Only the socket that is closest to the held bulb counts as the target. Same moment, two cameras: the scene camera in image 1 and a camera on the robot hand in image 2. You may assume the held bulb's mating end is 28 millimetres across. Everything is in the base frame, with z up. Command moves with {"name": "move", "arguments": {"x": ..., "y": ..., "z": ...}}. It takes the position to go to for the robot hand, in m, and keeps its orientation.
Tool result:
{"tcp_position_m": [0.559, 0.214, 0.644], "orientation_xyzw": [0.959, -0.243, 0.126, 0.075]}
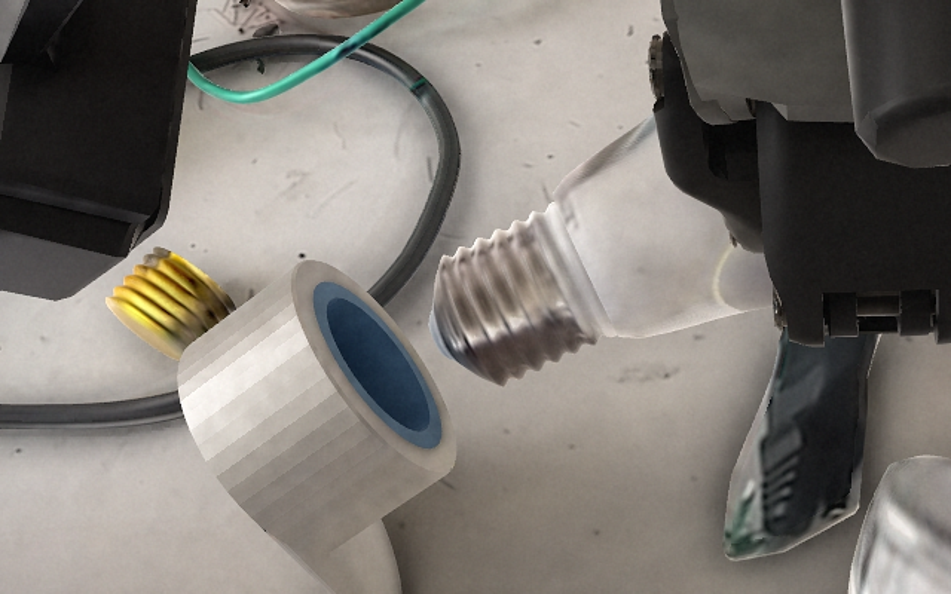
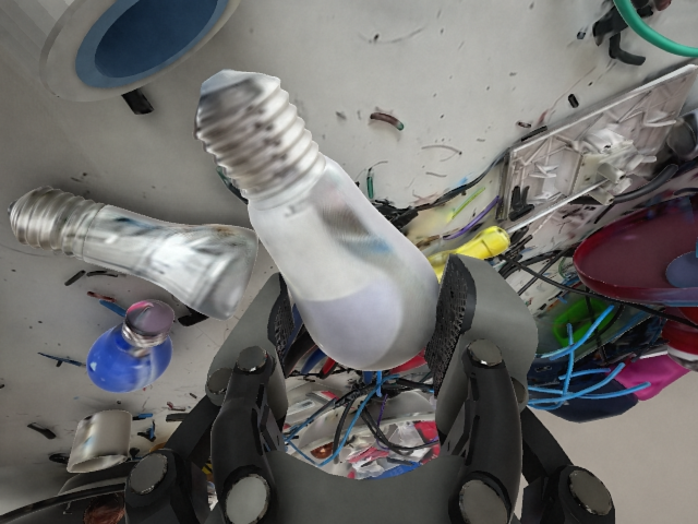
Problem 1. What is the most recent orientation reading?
[0.959, -0.243, 0.126, 0.075]
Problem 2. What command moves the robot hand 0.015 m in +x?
{"name": "move", "arguments": {"x": 0.574, "y": 0.214, "z": 0.644}}
